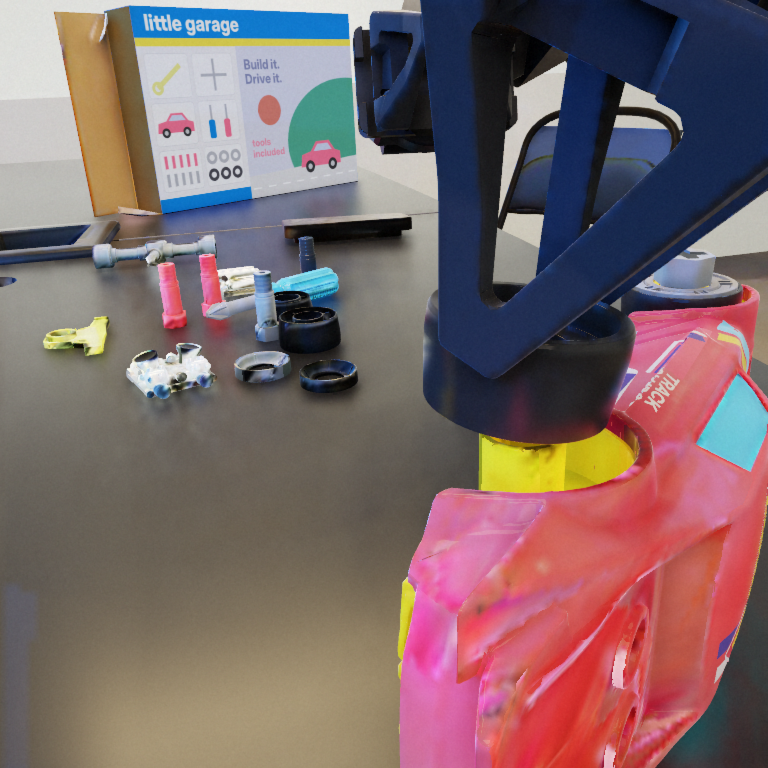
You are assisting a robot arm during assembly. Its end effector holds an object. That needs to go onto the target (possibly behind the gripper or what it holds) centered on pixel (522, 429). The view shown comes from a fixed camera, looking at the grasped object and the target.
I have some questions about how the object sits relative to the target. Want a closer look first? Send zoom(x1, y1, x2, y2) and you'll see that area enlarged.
zoom(320, 240, 640, 560)
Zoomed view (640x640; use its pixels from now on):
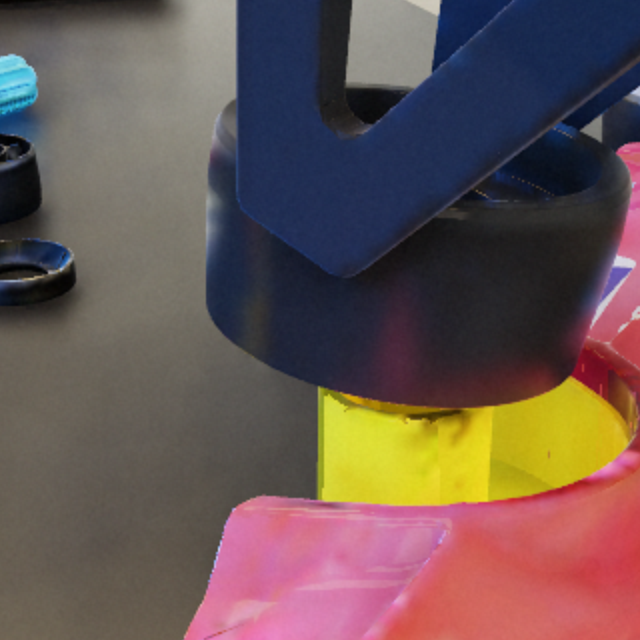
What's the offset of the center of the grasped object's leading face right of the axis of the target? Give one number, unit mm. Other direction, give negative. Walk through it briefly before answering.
Leading end at (388, 321), target at (405, 379)
Gap along the axis ≈ 4.3 mm
Pushed straight on, it lands at (387, 354)
Its miss has a component of 18.5 px left
Scale that way ≈ 8.58 px/mm
Offset = 18.5 / 8.58 = 2.2 mm
Answer: -2.2
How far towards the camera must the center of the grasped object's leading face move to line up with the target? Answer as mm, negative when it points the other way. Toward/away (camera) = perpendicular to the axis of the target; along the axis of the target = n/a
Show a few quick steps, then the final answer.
Leading end at (388, 321), target at (405, 379)
Gap along the axis ≈ 4.3 mm
Pushed straight on, it lands at (387, 354)
Its miss has a component of 24.7 px farther from the camera
Scale that way ≈ 3.67 px/mm
Offset = 24.7 / 3.67 = 6.7 mm
Answer: +6.7
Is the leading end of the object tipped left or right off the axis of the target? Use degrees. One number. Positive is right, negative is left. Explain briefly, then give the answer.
Leading end at (388, 321)
10 mm back along its center line: (402, 244)
If it were straight, that would be at (390, 243)
The difference has a component of 12.0 px right
At about 8.7 px/mm, that's 12.0 / 8.7 = 1.4 mm
Its top leans asin(1.4 / 10) = 8° that way, so its leading end points left
Answer: -8
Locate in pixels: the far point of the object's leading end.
(391, 255)
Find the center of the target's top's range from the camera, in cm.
17.1 cm
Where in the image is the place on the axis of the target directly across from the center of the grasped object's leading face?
(406, 345)
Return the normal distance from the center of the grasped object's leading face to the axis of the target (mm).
7.1 mm
